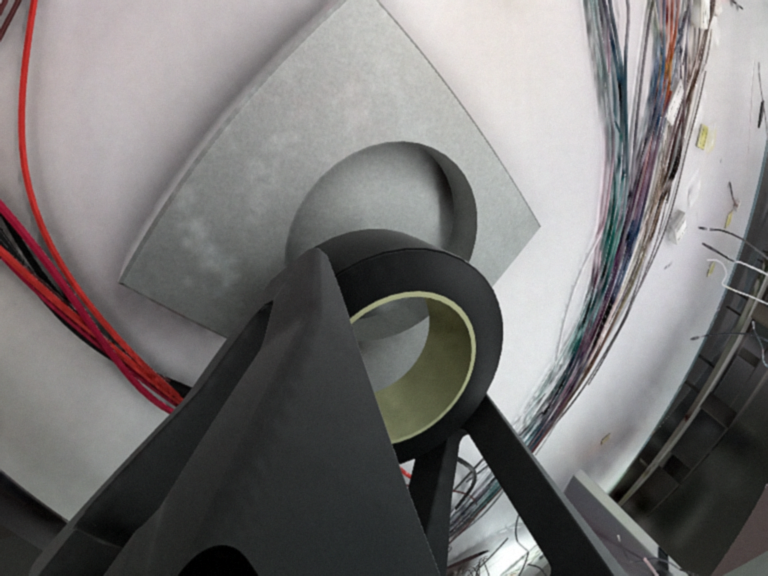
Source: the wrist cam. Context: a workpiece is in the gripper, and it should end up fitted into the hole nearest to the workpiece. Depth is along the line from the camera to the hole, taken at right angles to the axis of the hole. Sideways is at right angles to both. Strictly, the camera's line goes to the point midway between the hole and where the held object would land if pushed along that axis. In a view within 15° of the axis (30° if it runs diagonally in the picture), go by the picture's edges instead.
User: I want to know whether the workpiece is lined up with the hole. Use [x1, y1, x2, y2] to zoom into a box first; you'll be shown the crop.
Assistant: [20, 90, 470, 540]
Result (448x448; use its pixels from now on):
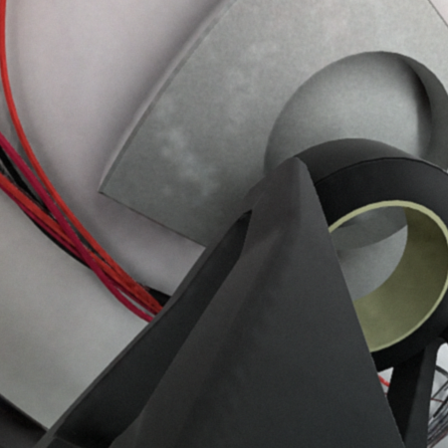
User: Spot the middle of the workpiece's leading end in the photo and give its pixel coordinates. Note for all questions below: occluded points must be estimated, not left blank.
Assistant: [345, 245]
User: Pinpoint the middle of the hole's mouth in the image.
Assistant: [370, 159]
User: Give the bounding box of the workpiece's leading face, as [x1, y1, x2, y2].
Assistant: [237, 137, 436, 331]
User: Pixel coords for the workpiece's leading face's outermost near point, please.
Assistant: [269, 174]
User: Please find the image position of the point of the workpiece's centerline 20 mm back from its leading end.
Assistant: [378, 283]
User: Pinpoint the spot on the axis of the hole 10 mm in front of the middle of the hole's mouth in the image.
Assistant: [388, 174]
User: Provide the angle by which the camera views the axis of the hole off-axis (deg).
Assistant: 38°
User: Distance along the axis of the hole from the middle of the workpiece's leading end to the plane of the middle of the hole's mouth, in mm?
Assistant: 13 mm
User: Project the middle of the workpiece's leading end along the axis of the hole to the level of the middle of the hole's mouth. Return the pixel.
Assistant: [327, 221]
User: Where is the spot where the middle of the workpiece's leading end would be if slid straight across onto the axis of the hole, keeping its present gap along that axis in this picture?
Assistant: [393, 179]
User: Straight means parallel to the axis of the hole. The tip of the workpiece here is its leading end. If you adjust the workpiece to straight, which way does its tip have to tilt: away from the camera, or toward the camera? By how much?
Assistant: Toward the camera, 10 degrees
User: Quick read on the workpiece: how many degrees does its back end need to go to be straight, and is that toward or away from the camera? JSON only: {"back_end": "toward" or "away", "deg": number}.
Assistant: {"back_end": "away", "deg": 10}
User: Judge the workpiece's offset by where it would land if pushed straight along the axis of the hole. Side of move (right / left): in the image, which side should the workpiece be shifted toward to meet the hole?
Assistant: Right
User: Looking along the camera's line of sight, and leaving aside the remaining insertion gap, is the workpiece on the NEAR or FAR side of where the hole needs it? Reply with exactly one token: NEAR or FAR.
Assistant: FAR
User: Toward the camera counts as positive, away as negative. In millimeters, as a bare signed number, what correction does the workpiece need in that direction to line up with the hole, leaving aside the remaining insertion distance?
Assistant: 6
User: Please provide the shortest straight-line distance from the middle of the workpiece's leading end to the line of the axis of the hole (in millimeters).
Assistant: 22 mm
